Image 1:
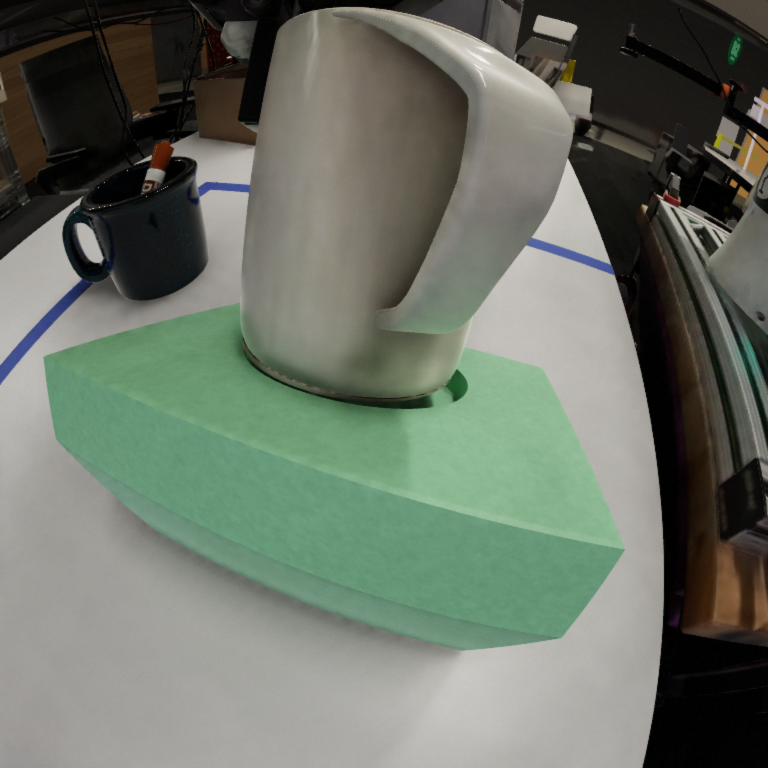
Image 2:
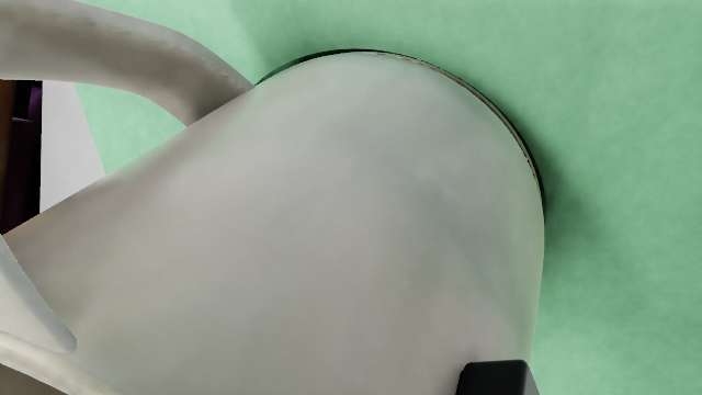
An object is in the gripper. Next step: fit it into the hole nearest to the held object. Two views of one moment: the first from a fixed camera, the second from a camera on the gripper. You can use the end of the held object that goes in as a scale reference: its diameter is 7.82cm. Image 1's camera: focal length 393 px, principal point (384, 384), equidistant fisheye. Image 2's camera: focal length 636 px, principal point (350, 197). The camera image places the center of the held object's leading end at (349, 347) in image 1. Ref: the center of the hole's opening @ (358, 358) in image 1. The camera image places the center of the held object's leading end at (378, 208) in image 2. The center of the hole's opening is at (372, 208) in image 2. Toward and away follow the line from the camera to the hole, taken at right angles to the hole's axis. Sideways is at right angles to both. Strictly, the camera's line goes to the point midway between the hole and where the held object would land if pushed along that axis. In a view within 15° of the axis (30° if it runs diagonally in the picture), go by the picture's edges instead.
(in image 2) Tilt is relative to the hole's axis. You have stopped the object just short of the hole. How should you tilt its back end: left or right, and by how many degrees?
Right, 4.2°

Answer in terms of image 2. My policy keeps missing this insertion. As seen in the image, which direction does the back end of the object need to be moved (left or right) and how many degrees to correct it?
Right, 4.2 degrees

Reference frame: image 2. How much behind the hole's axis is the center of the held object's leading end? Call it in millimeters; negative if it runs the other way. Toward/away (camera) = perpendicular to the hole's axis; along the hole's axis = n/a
-4

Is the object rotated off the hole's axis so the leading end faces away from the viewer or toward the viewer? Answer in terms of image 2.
Away

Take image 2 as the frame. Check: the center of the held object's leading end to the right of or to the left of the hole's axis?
Right

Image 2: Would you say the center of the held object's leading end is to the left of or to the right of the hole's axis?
Right

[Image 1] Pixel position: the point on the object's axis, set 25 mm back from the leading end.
(361, 279)

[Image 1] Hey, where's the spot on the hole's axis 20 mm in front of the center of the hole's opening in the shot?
(367, 306)

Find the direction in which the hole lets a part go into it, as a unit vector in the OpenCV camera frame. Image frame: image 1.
[-0.19, 0.92, 0.35]

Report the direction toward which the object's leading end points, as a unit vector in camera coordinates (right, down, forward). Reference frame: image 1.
[-0.18, 0.87, 0.45]

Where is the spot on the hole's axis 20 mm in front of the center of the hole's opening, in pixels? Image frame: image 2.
(348, 257)

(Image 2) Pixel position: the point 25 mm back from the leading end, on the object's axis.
(341, 262)

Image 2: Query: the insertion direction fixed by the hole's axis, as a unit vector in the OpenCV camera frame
[0.30, -0.54, 0.79]

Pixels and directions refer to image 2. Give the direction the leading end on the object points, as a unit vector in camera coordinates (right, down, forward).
[0.34, -0.44, 0.83]

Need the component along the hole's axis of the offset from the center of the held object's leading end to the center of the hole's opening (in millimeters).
5

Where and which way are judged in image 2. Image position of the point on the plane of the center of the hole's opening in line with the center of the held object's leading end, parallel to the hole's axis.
(383, 197)

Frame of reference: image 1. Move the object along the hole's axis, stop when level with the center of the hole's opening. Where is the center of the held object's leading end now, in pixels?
(347, 359)
